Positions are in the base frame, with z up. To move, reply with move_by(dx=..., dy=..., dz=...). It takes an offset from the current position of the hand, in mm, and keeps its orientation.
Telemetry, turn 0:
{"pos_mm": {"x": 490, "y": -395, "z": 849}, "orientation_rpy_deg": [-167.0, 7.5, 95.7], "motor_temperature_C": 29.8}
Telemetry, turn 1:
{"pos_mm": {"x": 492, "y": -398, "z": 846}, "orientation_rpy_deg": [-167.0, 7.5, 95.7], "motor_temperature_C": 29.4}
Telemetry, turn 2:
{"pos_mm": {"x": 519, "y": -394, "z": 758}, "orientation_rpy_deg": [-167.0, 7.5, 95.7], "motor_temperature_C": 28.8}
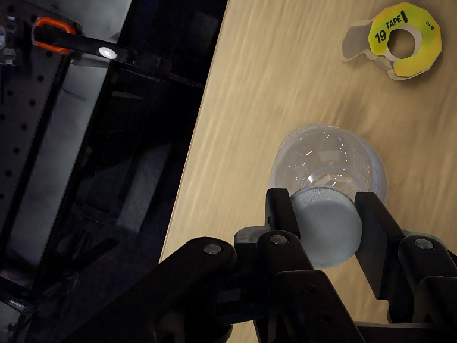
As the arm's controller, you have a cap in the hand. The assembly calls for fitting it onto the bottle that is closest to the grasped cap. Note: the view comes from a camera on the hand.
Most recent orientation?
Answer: [-167.0, 7.5, 95.7]

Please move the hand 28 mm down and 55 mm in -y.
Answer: move_by(dx=0, dy=-55, dz=-28)
